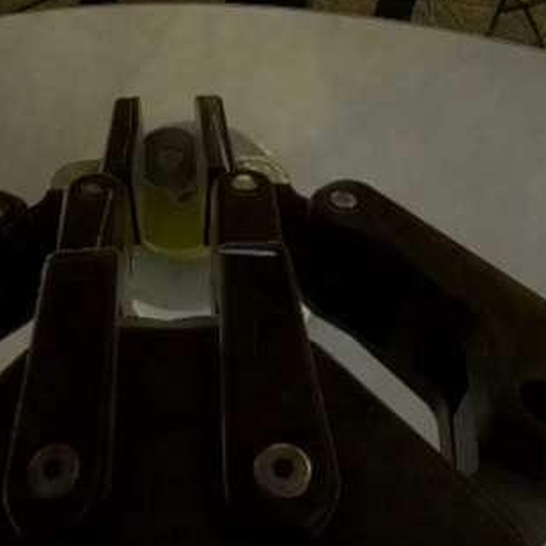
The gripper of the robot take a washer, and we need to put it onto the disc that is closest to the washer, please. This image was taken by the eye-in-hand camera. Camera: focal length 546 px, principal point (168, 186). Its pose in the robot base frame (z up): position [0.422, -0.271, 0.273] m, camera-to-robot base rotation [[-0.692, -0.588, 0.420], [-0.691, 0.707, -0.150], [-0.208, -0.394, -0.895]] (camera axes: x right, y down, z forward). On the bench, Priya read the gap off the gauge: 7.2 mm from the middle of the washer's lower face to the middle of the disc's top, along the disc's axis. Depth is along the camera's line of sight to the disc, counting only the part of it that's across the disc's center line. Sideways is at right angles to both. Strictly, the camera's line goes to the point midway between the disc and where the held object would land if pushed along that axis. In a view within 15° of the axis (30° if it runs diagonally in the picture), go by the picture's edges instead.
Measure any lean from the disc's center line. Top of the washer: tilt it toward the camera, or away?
Away

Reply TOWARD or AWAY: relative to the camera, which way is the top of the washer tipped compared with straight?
TOWARD

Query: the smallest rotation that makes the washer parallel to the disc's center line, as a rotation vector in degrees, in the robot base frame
[-5, 10, 0]

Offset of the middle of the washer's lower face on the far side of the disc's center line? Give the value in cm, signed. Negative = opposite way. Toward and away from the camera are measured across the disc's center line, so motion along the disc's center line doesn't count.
0.7

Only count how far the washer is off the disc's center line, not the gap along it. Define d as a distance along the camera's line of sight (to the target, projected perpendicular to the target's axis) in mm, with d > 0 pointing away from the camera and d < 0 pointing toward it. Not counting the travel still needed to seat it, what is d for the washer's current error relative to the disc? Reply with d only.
7

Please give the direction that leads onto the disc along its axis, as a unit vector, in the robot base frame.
[0.00, 0.00, -1.00]

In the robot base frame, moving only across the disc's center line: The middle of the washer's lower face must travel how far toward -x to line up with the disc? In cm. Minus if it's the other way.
0.6

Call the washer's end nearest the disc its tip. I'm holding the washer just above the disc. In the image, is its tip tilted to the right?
No

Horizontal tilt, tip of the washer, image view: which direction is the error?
Left
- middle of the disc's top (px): (181, 189)
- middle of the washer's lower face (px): (169, 160)
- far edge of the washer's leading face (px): (157, 132)
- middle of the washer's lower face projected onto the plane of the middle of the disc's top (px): (174, 170)
